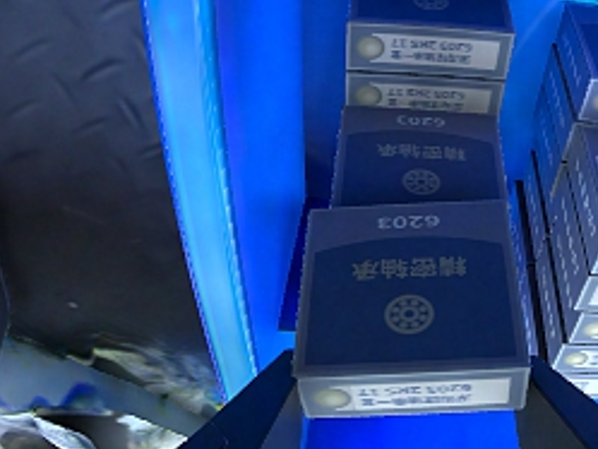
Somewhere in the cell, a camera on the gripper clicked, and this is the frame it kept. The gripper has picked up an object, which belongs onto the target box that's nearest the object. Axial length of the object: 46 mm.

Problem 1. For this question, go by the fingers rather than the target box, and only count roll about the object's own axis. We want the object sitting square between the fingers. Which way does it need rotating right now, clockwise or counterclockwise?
It needs rotating clockwise, by 7°.
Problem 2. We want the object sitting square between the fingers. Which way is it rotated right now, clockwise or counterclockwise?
Right now it's rotated counterclockwise, by 7°.
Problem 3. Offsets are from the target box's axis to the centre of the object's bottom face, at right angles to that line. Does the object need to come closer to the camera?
Yes.
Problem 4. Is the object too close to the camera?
No.
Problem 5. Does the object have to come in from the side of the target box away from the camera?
Yes
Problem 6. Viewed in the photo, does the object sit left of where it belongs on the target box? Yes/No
Yes
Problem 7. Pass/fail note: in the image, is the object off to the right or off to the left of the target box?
Off to the left
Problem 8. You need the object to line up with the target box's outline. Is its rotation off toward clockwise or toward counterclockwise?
It's off toward counterclockwise.
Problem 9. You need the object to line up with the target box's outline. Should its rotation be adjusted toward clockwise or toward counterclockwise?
It should be adjusted toward clockwise.
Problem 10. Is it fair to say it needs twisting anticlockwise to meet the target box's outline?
No
